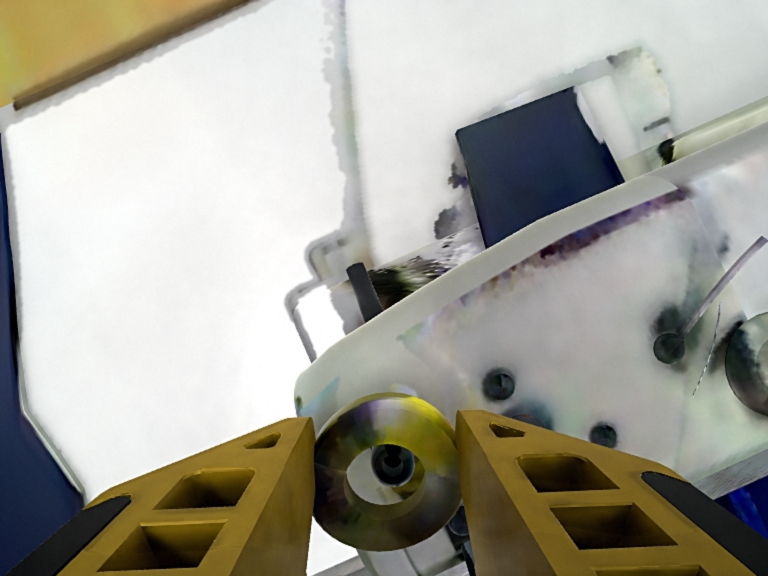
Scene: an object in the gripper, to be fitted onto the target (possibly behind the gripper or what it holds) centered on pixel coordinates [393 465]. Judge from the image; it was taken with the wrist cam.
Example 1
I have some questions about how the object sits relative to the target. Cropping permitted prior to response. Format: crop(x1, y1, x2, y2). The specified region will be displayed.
crop(260, 296, 540, 576)
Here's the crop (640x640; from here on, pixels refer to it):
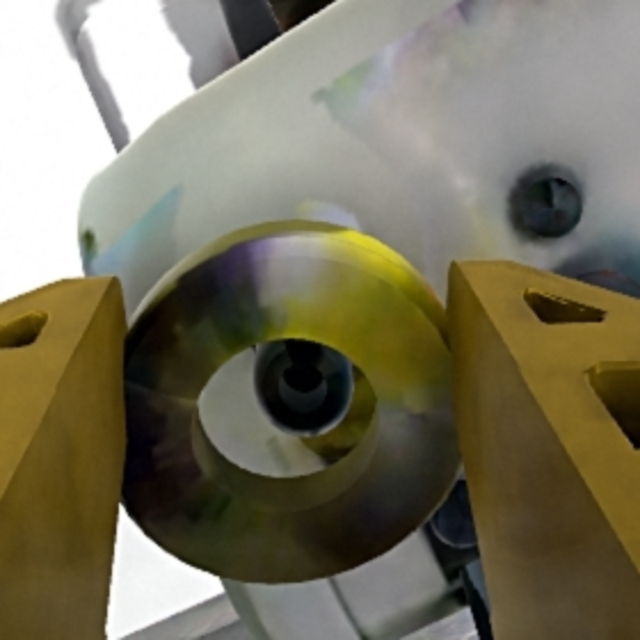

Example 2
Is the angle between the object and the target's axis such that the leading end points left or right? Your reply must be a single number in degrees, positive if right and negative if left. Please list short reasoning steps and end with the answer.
Leading end at [282, 392]
10 mm back along its center line: [283, 457]
If it were straight, that would be at [282, 435]
The difference has a component of 1.0 px right
At about 11.22 px/mm, that's 1.0 / 11.22 = 0.1 mm
Its back end leans asin(0.1 / 10) = 1° that way, so its leading end points left
Final answer: -1

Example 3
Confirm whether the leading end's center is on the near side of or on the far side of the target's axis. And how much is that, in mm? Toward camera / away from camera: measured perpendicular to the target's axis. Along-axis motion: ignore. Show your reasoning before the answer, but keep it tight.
Leading end at [282, 392], target at [304, 387]
Gap along the axis ≈ 10.5 mm
Pushed straight on, it lands at [283, 355]
Its miss has a component of 32.4 px to the near side
Scale that way ≈ 9.21 px/mm
Offset = 32.4 / 9.21 = 3.5 mm
Final answer: near side, 3.5 mm

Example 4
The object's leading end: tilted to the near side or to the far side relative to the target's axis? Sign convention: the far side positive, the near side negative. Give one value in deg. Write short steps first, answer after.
Leading end at [282, 392]
10 mm back along its center line: [283, 457]
If it were straight, that would be at [282, 435]
The difference has a component of 22.5 px to the far side
At about 11.4 px/mm, that's 22.5 / 11.4 = 2.0 mm
Its back end leans asin(2.0 / 10) = 12° that way, so its leading end points to the near side
Final answer: -12
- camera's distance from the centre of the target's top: 11.6 cm
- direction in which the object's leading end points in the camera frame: [-0.01, -0.16, 0.99]
